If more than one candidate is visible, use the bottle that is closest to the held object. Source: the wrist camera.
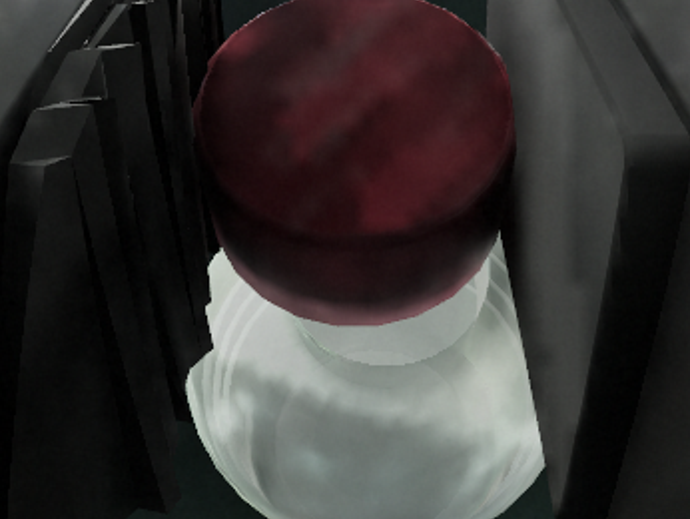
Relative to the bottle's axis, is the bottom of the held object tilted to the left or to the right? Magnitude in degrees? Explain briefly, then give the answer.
Bottom at (357, 199)
10 mm back along its center line: (355, 130)
If it were straight, that would be at (355, 147)
The difference has a component of 0.6 px to the left
At about 12.85 px/mm, that's 0.6 / 12.85 = 0.0 mm
Its upper end leans asin(0.0 / 10) = 0° that way
Final answer: 0°
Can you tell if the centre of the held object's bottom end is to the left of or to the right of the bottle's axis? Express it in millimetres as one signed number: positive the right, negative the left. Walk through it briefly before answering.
Bottom at (357, 199), bottle at (386, 264)
Gap along the axis ≈ 18.4 mm
Pushed straight on, it lands at (359, 268)
Its miss has a component of 26.8 px to the left
Scale that way ≈ 9.45 px/mm
Offset = 26.8 / 9.45 = 2.8 mm
Final answer: -2.8
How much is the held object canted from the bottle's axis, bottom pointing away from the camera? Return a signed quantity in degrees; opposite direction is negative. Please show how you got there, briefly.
If it were straight, the held object would be seen about 24° from end-on
It's seen about 32° from end-on
Its upper end leans 32 - 24 = 8° further from the camera, so its bottom points nearer to the camera
Final answer: -8
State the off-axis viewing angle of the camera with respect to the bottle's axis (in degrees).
19
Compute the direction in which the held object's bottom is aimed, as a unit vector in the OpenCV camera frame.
[0.00, 0.54, 0.84]
